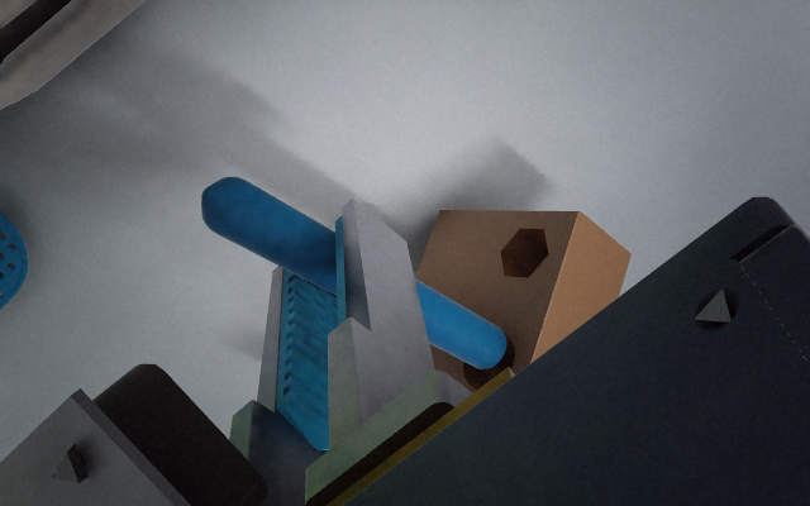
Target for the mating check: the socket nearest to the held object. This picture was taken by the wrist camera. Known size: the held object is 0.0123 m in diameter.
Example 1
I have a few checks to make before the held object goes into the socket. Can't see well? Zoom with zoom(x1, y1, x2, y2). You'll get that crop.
zoom(420, 270, 570, 420)
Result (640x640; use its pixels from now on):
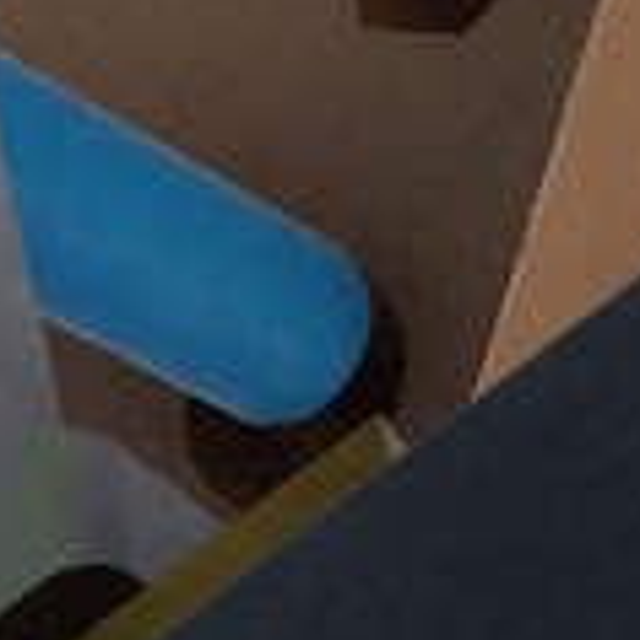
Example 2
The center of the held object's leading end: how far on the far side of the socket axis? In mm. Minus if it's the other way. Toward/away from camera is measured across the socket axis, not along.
1.3
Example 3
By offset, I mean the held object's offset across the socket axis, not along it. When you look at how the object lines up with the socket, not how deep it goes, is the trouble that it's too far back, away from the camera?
Yes
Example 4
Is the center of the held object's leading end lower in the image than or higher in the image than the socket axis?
Higher
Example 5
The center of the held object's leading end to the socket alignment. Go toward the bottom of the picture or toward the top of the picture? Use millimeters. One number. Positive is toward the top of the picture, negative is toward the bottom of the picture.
-2.8
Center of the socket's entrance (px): (293, 385)
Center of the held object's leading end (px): (291, 332)
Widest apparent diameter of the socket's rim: 271 px
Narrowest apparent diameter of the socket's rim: 201 px
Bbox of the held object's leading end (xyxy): [212, 240, 373, 426]
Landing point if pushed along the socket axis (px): (301, 338)
